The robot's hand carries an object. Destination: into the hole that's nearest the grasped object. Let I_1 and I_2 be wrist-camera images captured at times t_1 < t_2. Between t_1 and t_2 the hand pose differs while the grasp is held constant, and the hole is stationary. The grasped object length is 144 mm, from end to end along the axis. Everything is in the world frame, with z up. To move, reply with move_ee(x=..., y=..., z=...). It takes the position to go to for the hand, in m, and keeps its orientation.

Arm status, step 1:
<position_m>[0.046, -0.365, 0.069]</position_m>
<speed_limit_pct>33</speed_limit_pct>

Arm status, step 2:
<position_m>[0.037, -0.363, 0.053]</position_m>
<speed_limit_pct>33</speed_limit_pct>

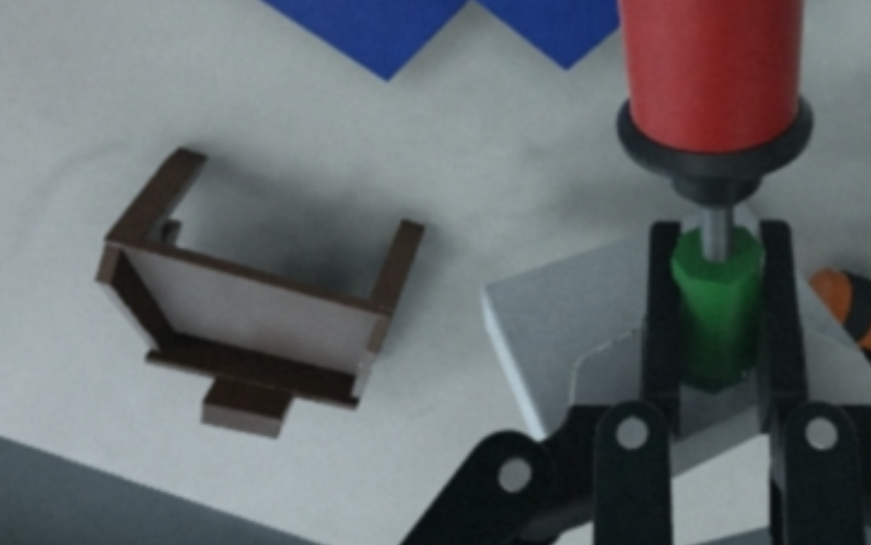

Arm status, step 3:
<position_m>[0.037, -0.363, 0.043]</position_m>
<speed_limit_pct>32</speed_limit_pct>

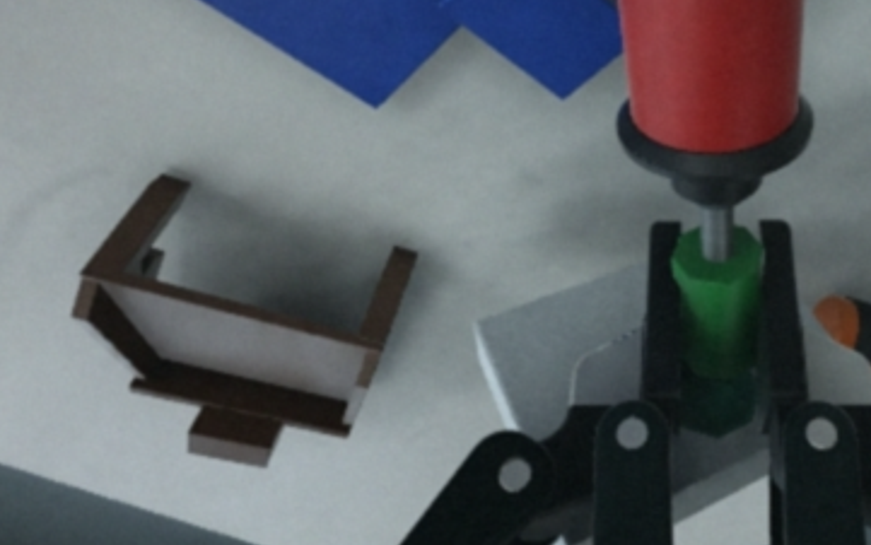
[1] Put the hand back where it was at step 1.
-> move_ee(x=0.046, y=-0.365, z=0.069)
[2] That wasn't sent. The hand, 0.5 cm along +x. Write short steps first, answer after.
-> Now at [0.037, -0.363, 0.043]
Move by [0.005, 0.000, 0.000]
x: 0.037 + 0.005 = 0.042
y: -0.363 + 0.000 = -0.363
z: 0.043 + 0.000 = 0.043
So: move_ee(x=0.042, y=-0.363, z=0.043)
